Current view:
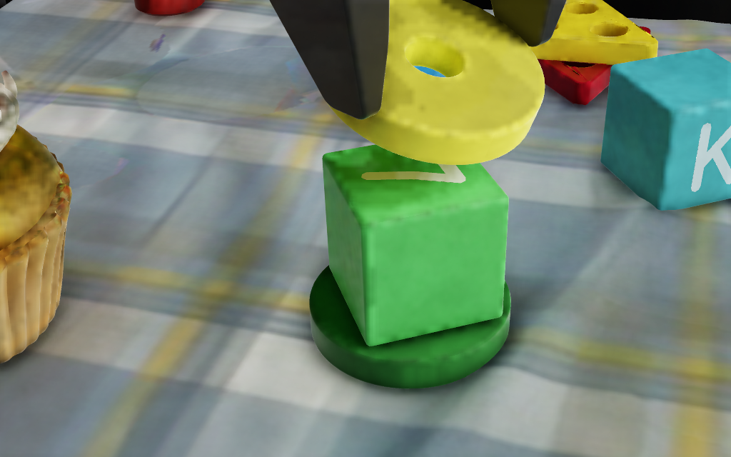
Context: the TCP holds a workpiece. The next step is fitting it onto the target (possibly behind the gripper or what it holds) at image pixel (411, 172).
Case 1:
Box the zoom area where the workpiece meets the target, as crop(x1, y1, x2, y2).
crop(200, 0, 590, 390)
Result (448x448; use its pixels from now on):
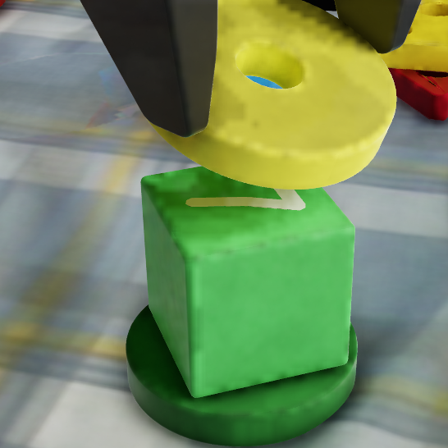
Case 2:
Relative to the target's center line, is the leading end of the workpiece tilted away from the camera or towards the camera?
away
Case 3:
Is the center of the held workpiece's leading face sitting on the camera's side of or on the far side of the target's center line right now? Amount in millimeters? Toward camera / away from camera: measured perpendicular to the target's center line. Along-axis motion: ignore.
5 mm to the far side
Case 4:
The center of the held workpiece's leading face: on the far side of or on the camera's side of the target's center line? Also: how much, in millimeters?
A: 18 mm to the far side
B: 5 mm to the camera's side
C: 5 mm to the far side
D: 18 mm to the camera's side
C
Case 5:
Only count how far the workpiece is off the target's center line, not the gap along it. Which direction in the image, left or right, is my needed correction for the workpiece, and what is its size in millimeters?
Left, 3 mm
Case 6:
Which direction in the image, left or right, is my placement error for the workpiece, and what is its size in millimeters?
Right, 3 mm
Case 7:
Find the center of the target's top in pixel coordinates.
(243,198)
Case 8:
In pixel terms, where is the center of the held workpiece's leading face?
(258,100)
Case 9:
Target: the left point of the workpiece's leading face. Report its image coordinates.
(131,74)
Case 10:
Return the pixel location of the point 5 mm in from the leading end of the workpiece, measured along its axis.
(266,77)
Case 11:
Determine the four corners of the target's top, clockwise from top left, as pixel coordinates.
(137,174), (292,146), (359,225), (186,259)
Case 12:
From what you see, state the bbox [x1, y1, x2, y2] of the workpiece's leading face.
[131, 20, 381, 191]
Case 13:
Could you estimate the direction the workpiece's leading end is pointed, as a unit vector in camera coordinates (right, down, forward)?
[-0.22, 0.66, 0.72]
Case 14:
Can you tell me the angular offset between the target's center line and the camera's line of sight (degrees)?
60
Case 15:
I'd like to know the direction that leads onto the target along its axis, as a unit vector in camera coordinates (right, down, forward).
[0.03, 0.84, 0.55]
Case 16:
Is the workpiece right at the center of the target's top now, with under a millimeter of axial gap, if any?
no
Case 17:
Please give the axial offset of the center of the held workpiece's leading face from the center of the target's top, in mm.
16
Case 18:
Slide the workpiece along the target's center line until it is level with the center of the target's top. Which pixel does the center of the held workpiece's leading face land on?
(258,183)
